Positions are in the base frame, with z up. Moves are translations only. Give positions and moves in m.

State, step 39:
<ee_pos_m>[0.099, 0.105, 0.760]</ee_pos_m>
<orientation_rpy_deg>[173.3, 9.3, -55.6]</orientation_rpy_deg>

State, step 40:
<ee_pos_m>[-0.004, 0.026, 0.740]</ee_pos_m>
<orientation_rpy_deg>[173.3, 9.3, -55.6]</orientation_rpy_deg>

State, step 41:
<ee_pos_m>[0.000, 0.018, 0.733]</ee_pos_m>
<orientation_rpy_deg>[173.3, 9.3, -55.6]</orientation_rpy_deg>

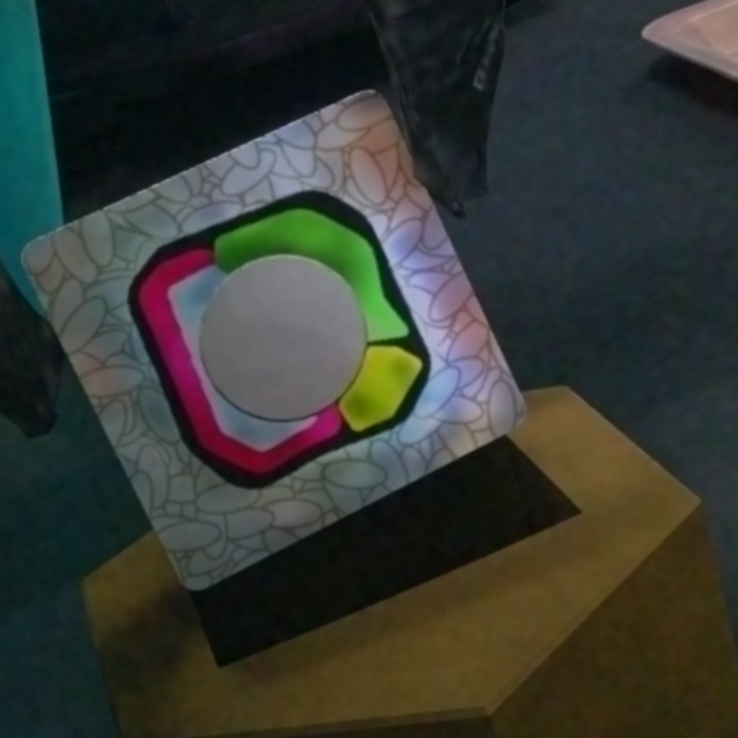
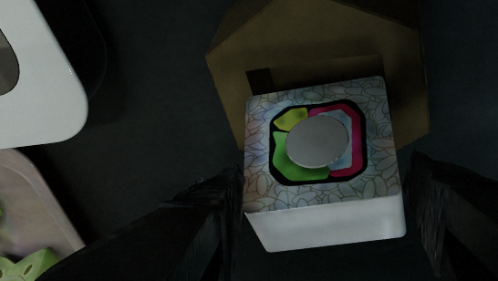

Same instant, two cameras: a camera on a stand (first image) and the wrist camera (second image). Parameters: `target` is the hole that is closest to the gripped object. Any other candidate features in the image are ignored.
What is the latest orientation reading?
[173.3, 9.3, -55.6]
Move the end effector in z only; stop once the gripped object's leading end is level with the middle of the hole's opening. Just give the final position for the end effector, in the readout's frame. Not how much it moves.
[0.000, 0.018, 0.727]
